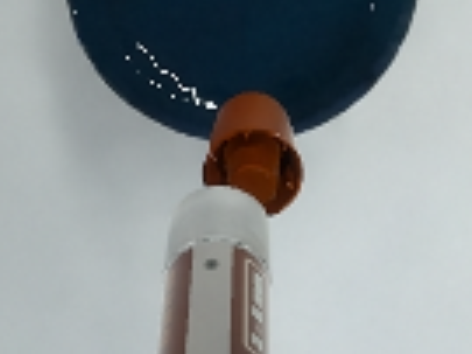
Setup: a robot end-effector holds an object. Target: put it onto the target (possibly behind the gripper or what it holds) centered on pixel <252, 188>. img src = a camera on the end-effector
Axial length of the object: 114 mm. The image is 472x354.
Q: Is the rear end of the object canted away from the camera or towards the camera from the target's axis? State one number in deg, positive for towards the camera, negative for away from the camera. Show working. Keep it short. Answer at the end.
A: If it were straight, the object would be seen about 27° from end-on
It's seen about 34° from end-on
Its rear end leans 34 - 27 = 7° away from the camera, so its leading end points towards the camera
Answer: -7
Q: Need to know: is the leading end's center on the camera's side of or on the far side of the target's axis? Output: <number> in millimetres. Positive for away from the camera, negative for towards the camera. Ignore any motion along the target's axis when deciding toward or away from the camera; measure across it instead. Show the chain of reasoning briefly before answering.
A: Leading end at (219, 228), target at (252, 188)
Gap along the axis ≈ 10.3 mm
Pushed straight on, it lands at (220, 202)
Its miss has a component of 14.7 px away from the camera
Scale that way ≈ 4.97 px/mm
Offset = 14.7 / 4.97 = 3.0 mm
Answer: 3.0
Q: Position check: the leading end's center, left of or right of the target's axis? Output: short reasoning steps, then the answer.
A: Leading end at (219, 228), target at (252, 188)
Gap along the axis ≈ 10.3 mm
Pushed straight on, it lands at (220, 202)
Its miss has a component of 32.2 px left
Scale that way ≈ 5.51 px/mm
Offset = 32.2 / 5.51 = 5.8 mm
Answer: left
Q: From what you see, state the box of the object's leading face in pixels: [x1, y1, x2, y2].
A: [168, 185, 270, 270]
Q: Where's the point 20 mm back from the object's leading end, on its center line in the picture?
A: (216, 297)
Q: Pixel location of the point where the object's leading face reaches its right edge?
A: (270, 229)
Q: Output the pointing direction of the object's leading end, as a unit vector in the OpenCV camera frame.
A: [0.04, -0.49, 0.87]
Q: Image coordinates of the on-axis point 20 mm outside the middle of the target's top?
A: (253, 240)
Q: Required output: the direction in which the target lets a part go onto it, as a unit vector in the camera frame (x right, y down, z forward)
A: [0.04, -0.40, 0.92]
